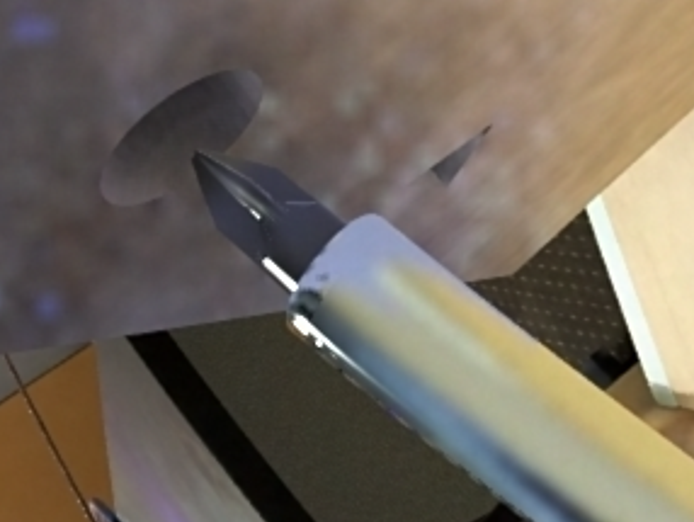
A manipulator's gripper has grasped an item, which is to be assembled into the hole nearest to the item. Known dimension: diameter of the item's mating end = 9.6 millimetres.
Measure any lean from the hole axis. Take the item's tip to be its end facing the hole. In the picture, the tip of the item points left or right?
left
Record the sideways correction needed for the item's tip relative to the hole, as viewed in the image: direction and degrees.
Right, 12°
